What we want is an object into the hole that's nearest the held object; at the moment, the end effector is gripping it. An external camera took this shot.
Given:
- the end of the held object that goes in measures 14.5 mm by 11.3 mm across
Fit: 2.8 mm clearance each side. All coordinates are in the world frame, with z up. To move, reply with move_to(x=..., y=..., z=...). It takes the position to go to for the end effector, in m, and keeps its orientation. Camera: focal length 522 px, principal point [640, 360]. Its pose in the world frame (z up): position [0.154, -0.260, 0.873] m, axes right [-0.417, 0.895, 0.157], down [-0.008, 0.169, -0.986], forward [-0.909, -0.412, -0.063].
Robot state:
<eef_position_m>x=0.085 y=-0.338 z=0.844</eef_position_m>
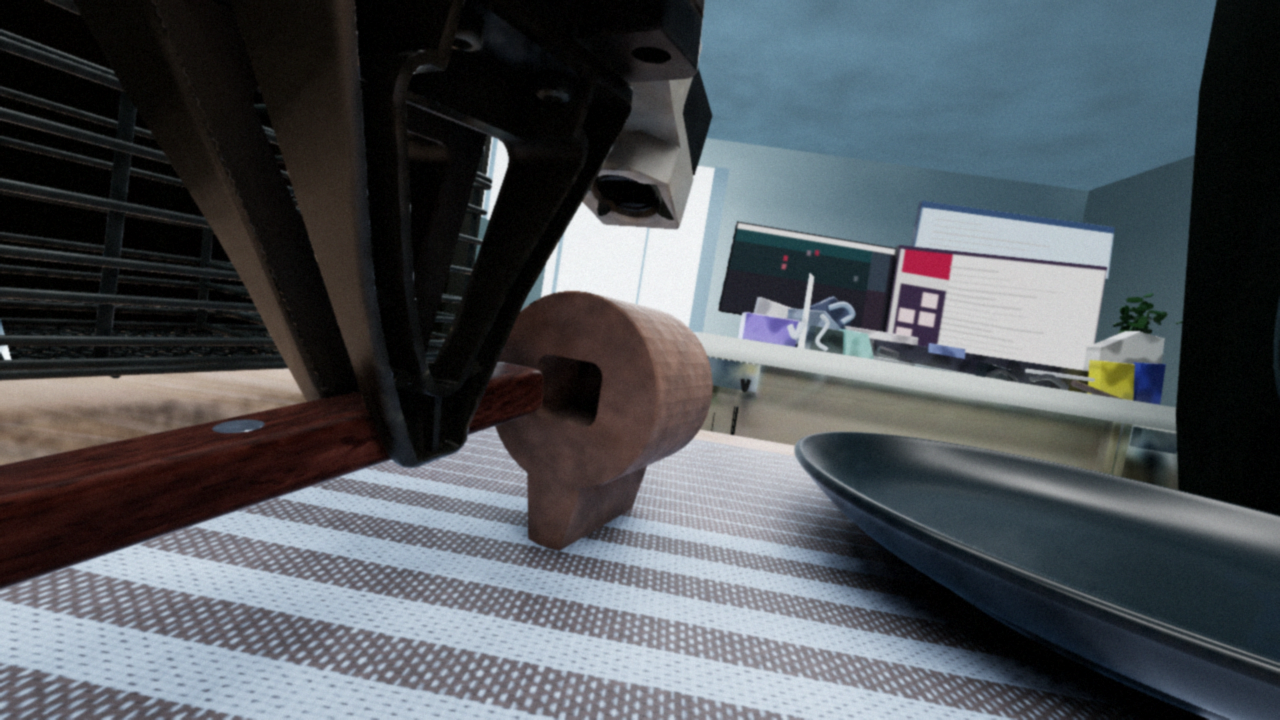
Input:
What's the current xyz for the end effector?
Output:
x=0.085 y=-0.338 z=0.844
